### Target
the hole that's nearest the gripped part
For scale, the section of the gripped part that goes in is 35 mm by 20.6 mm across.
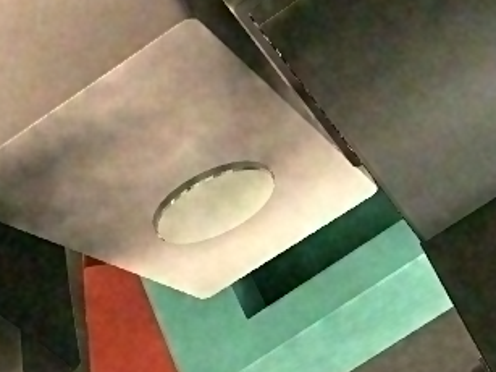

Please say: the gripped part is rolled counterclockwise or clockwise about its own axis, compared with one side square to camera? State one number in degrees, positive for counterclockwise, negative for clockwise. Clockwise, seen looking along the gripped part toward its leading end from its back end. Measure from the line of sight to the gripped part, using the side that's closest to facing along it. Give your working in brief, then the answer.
Across its leading end, its midline runs from (182, 246) to (349, 139)
Square to the camera, that would run from (208, 282) to (319, 108)
So it's rolled about 27° clockwise
=> -27
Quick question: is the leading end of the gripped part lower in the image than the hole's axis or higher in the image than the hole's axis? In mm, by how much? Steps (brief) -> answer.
Leading end at (264, 194), hole at (299, 220)
Gap along the axis ≈ 22.1 mm
Pushed straight in, it lands at (308, 225)
Its miss has a component of 6.7 px down in the image
Scale that way ≈ 5.2 px/mm
Offset = 6.7 / 5.2 = 1.3 mm
=> 1.3 mm lower
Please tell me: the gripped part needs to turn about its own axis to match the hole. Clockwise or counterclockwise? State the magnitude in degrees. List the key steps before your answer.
Across its leading end, its midline runs from (182, 246) to (349, 139)
Matched to the hole, that would run from (183, 249) to (348, 137)
So it's rolled about 1° clockwise
=> 1 degree counterclockwise
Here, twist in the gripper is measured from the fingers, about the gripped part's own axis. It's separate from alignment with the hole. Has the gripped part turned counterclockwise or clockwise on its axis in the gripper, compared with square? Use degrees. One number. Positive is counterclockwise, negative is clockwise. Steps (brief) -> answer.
Across its leading end, its midline runs from (182, 246) to (349, 139)
Square in the fingers, that would run from (184, 250) to (347, 136)
So it's rolled about 2° clockwise
=> -2
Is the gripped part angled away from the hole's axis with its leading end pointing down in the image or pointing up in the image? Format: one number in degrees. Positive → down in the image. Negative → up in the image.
-1
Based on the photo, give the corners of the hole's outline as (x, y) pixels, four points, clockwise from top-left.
(202, 223), (348, 125), (406, 216), (247, 319)
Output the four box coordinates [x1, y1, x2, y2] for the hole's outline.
[202, 125, 406, 319]
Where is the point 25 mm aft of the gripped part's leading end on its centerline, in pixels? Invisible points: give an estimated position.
(200, 150)
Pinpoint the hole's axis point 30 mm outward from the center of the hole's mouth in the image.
(236, 174)
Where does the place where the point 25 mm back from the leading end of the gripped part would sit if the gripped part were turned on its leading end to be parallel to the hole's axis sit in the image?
(201, 148)
